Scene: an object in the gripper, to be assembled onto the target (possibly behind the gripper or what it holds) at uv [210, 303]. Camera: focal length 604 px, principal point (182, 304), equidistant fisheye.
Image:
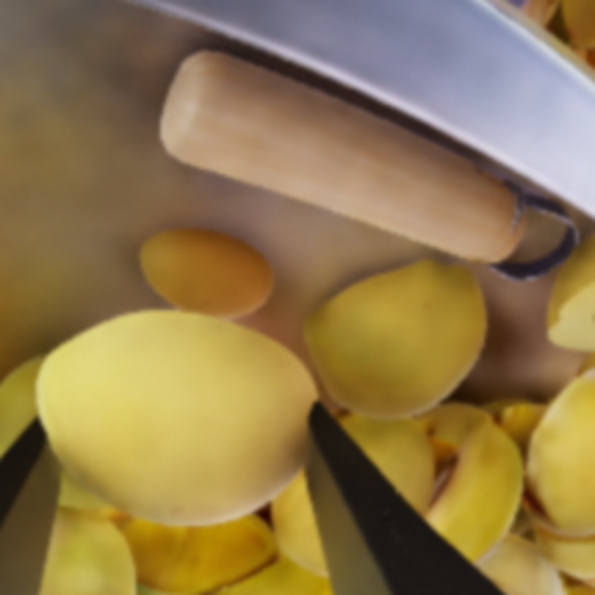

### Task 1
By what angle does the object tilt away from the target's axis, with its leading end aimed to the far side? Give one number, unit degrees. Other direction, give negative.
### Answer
7.8

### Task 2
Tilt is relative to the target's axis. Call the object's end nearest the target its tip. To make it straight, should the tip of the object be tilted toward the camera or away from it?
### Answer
The tip should be tilted 7.8° toward the camera.

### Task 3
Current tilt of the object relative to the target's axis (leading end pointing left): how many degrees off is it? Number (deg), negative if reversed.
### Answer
-0.2

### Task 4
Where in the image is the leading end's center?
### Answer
(180, 404)

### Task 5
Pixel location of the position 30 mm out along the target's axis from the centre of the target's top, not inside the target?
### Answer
(219, 399)

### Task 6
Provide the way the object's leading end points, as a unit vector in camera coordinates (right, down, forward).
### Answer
[-0.03, -0.69, 0.73]

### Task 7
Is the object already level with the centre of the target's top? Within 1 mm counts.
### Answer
no

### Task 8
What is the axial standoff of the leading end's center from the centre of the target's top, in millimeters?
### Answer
30.6 mm

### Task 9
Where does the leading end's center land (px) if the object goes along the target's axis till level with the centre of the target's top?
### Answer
(176, 306)
